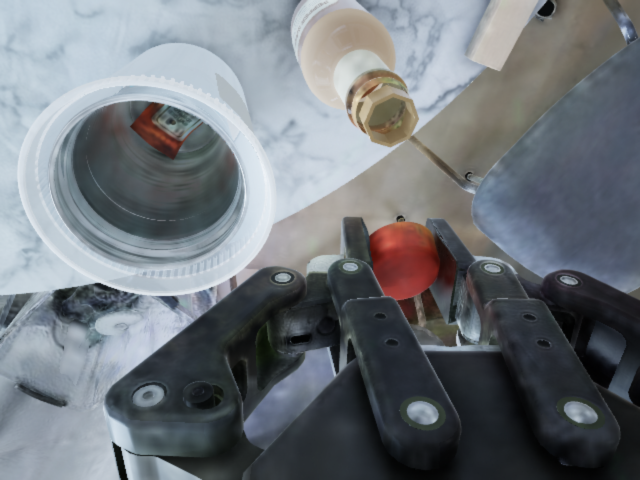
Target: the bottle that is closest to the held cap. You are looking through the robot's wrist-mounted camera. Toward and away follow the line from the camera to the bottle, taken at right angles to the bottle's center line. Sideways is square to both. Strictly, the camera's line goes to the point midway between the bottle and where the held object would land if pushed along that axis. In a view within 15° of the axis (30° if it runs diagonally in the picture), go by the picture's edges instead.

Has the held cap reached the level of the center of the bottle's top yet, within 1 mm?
no
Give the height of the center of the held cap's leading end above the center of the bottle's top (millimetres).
38.4
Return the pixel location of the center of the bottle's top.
(391, 121)
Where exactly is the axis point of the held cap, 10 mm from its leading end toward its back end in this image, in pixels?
(402, 268)
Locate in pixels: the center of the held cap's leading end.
(397, 249)
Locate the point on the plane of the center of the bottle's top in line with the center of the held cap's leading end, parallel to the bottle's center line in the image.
(372, 195)
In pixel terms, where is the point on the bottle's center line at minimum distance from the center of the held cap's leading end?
(424, 165)
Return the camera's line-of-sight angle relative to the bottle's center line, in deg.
26
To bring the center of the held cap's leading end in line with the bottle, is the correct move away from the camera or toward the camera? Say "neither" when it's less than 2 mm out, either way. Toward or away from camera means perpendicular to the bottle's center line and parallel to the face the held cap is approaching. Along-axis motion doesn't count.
toward
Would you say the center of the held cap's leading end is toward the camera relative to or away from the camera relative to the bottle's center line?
away
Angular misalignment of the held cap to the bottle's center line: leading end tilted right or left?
right
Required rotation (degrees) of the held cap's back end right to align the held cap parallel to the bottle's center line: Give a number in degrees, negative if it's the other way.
6
